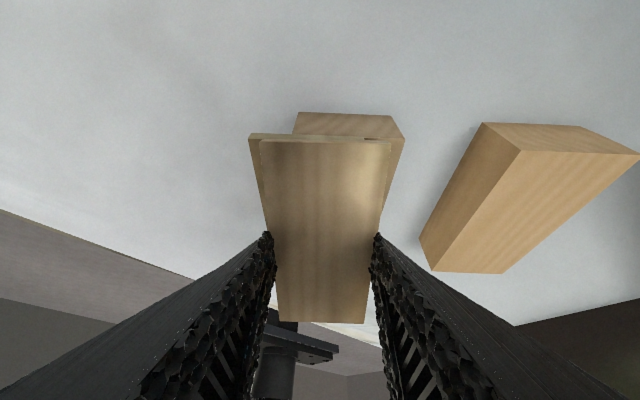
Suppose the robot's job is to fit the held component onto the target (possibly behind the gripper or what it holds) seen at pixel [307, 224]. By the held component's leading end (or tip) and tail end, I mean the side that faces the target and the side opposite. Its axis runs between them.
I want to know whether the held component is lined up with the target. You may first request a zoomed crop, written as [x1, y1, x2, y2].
[180, 70, 480, 370]
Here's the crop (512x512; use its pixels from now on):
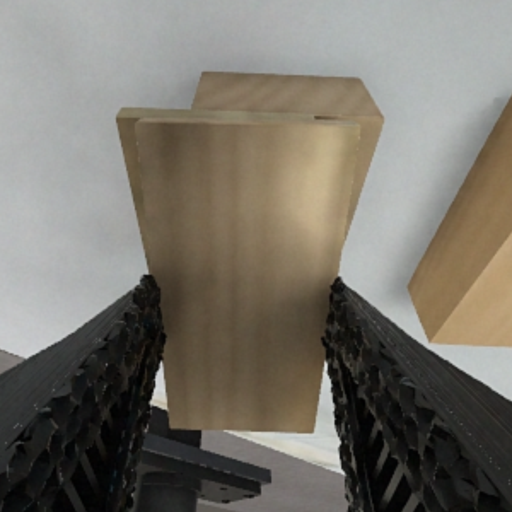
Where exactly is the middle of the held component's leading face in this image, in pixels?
[244, 298]
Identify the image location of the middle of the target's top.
[218, 263]
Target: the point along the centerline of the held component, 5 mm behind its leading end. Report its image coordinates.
[243, 310]
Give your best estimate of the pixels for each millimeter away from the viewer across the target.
2.1
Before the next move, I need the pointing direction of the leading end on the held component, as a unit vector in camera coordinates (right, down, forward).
[0.03, -0.43, 0.90]
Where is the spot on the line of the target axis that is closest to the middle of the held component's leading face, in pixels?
[214, 305]
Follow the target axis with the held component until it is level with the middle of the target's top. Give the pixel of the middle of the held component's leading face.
[244, 256]
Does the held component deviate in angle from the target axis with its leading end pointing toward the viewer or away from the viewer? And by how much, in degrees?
away, 16°
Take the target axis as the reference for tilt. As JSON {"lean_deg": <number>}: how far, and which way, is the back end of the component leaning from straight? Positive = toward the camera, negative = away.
{"lean_deg": 16}
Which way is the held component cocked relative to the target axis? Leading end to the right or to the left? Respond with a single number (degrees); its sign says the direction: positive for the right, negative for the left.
1
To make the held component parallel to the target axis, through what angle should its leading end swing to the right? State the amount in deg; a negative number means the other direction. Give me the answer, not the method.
-1
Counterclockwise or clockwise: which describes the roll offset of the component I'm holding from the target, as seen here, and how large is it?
Counterclockwise, 2°.
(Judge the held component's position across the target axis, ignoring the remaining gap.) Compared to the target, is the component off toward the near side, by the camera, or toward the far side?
Toward the near side, 4.2 mm.
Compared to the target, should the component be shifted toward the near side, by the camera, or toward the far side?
Toward the far side, 4.2 mm.
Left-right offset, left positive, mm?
-8.5 mm
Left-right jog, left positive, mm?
8.5 mm
